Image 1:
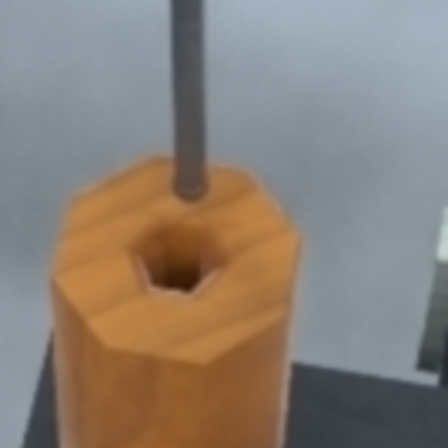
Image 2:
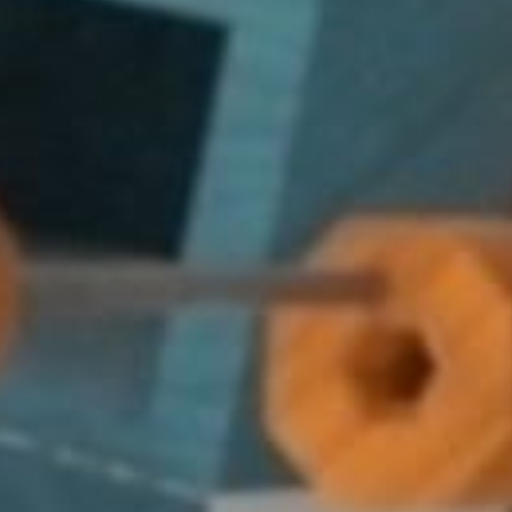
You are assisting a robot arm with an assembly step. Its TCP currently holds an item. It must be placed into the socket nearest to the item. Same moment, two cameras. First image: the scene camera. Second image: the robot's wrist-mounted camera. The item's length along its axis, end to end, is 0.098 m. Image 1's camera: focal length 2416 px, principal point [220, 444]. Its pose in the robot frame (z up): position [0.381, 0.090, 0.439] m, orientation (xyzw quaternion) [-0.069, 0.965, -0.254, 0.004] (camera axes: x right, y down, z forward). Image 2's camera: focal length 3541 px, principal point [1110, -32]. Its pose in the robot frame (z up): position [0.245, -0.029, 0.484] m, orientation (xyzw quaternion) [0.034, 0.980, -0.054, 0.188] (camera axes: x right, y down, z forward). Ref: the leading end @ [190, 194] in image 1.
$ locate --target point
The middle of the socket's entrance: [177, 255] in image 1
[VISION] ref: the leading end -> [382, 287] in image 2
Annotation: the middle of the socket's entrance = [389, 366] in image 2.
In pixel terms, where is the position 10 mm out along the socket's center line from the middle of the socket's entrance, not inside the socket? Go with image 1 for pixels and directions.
[178, 191]
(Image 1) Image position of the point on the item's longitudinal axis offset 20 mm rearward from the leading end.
[188, 60]
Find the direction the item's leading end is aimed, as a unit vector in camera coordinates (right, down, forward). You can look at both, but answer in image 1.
[0.00, 0.48, 0.88]
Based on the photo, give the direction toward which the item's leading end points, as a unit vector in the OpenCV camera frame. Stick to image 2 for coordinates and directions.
[0.40, 0.08, 0.92]
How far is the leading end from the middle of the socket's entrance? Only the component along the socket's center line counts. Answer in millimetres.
1.3 mm
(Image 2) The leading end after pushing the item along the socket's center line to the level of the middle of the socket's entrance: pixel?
[392, 287]
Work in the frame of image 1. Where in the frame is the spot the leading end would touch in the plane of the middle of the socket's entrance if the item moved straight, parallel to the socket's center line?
[190, 202]
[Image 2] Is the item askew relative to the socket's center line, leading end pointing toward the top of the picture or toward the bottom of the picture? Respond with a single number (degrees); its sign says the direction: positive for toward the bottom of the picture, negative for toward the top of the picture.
-1
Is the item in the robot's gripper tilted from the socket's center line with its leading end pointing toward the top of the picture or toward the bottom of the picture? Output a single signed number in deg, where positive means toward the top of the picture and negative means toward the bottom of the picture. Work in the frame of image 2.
1
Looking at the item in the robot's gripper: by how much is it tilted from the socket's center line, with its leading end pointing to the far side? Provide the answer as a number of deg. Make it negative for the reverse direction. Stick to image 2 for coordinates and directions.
-1
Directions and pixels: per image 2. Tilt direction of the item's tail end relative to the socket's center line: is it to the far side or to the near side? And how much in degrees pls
Far side, 1°
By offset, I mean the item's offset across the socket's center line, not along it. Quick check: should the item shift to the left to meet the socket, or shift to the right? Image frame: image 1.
It should shift to the left.
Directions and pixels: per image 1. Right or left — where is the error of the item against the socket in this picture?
Right
